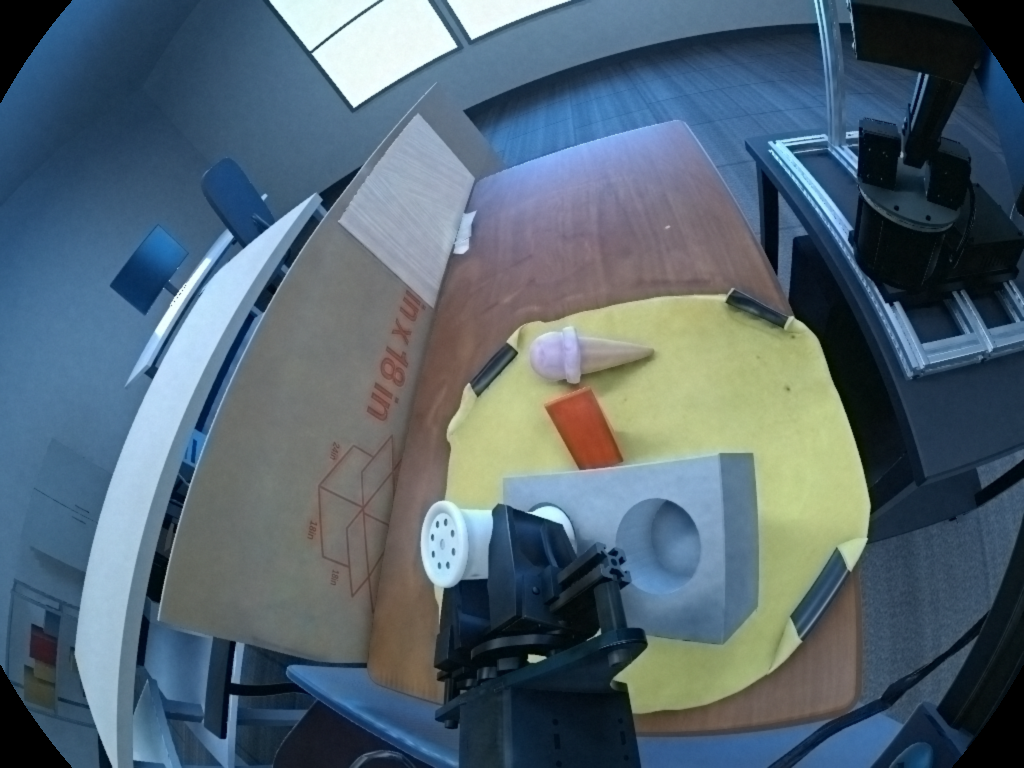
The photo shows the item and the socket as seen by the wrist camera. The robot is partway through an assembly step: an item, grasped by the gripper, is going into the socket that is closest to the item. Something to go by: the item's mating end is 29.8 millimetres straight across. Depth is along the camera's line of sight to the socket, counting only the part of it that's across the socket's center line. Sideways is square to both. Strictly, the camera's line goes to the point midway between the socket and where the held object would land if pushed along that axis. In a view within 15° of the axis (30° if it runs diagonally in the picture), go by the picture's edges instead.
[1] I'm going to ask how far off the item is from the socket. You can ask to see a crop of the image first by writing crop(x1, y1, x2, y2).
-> crop(410, 410, 630, 630)
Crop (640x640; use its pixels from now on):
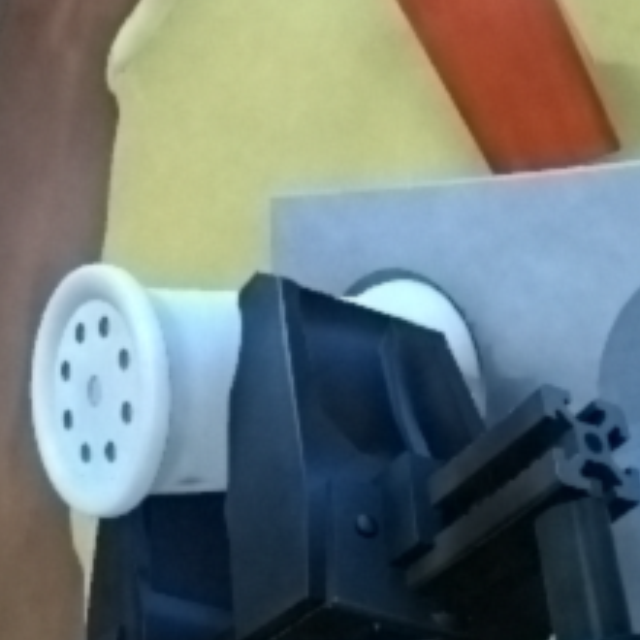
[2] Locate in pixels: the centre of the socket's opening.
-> (396, 382)
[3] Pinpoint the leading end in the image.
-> (403, 384)
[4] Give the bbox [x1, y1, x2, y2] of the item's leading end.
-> [336, 280, 480, 488]
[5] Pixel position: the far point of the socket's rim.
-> (321, 395)
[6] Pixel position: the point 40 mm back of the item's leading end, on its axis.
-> (155, 391)
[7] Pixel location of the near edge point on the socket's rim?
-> (483, 366)
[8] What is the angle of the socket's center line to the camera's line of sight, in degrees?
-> 46°
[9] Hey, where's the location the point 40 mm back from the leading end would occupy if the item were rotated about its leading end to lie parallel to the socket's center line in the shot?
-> (163, 419)
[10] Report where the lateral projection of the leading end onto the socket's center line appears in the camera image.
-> (385, 384)
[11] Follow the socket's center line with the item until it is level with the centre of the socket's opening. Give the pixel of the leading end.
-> (415, 382)
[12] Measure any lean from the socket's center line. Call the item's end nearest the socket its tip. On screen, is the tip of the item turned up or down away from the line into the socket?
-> down
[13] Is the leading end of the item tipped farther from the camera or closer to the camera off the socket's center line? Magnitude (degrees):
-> Closer, 2°
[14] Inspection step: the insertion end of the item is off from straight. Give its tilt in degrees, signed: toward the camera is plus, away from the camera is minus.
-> 2°
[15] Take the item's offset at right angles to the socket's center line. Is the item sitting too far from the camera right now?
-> No
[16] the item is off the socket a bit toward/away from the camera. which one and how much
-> toward, 4 mm
